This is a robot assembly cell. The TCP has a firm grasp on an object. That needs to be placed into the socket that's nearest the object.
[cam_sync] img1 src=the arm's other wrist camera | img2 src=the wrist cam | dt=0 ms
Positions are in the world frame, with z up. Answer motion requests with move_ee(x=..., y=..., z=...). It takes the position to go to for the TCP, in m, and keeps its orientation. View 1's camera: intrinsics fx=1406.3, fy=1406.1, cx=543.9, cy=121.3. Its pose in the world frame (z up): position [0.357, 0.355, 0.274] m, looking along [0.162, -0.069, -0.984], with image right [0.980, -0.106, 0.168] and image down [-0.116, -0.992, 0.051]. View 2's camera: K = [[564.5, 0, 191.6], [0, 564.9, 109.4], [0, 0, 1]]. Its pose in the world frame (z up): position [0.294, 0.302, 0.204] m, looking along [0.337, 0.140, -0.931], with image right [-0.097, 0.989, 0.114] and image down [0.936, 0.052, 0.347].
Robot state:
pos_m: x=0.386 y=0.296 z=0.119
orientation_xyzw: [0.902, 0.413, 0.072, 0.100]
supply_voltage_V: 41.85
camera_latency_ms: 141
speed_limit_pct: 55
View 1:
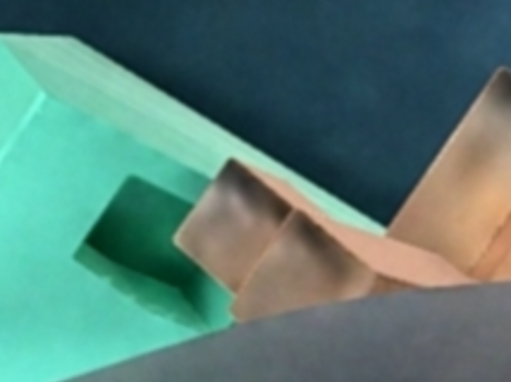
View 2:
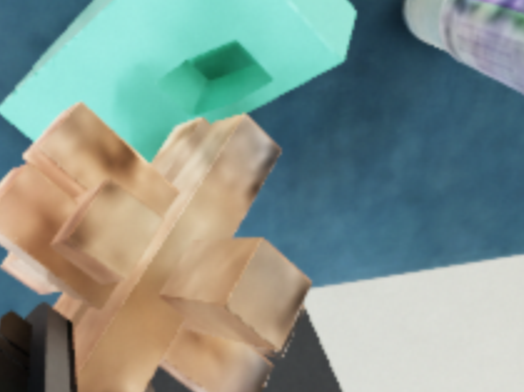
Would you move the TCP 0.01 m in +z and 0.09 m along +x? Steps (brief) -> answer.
Now at x=0.386 y=0.296 z=0.119
Move by x=0.090 y=0.000 z=0.010
x: 0.386 + 0.090 = 0.476
y: 0.296 + 0.000 = 0.296
z: 0.119 + 0.010 = 0.129
So: move_ee(x=0.476, y=0.296, z=0.129)

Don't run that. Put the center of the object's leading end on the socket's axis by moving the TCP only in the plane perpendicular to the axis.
move_ee(x=0.378, y=0.288, z=0.119)
